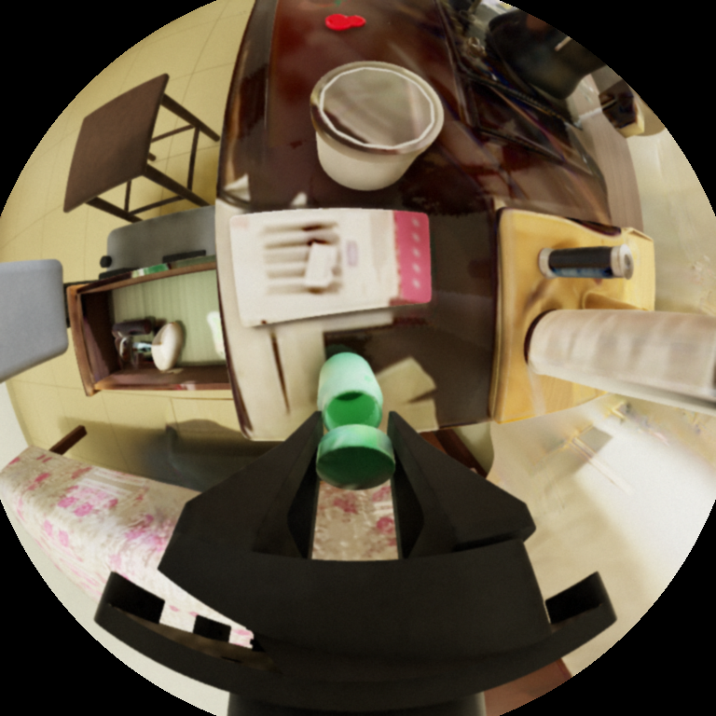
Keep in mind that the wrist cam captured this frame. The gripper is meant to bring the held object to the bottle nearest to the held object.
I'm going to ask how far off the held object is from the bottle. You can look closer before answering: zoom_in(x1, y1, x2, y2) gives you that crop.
zoom_in(230, 350, 400, 520)
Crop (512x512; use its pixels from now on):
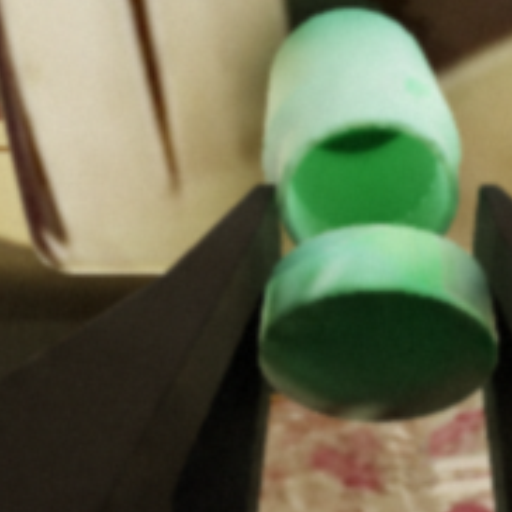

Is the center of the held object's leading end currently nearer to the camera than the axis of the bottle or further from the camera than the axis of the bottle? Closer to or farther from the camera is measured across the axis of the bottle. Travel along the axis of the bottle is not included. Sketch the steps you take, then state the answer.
Leading end at (377, 299), bottle at (369, 202)
Gap along the axis ≈ 8.3 mm
Pushed straight on, it lands at (372, 265)
Its miss has a component of 62.7 px further from the camera
Scale that way ≈ 6.08 px/mm
Offset = 62.7 / 6.08 = 10.3 mm
So: further

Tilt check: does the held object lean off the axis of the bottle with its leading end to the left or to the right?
right

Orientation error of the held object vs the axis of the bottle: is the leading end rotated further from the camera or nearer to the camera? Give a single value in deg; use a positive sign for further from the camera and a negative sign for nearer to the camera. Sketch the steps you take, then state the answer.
Leading end at (377, 299)
10 mm back along its center line: (378, 359)
If it were straight, that would be at (385, 345)
The difference has a component of 14.3 px further from the camera
At about 6.05 px/mm, that's 14.3 / 6.05 = 2.4 mm
Its back end leans asin(2.4 / 10) = 14° that way, so its leading end points nearer to the camera
So: -14
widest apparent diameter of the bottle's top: 183 px
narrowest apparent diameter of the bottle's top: 157 px
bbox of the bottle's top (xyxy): [276, 117, 459, 277]
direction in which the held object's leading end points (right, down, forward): [-0.01, -0.51, 0.86]
